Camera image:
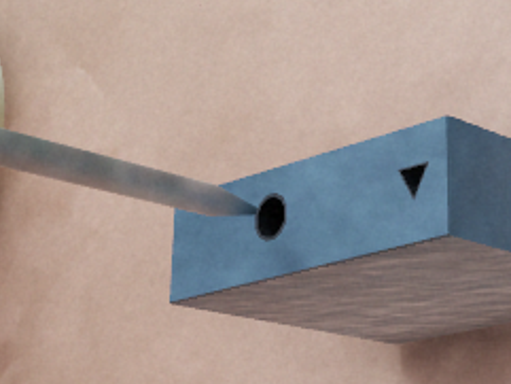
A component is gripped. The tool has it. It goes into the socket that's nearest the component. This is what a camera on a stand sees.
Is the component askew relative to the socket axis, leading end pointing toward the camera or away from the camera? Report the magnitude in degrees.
7.5° away
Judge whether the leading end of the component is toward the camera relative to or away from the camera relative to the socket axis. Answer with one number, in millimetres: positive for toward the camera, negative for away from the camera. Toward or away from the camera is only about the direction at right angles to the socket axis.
0
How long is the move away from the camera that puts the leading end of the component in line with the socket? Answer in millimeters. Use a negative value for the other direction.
0
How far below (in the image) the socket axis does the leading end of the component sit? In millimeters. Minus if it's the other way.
0
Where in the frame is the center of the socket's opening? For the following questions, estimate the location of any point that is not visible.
(270, 217)
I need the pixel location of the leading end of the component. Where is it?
(253, 210)
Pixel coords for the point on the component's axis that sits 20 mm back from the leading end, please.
(140, 184)
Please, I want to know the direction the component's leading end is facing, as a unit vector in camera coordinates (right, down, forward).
[0.51, 0.23, 0.83]
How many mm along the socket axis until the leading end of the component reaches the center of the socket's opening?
3 mm
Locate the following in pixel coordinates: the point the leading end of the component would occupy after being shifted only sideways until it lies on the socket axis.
(252, 212)
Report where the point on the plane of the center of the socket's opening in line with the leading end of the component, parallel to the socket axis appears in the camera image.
(272, 215)
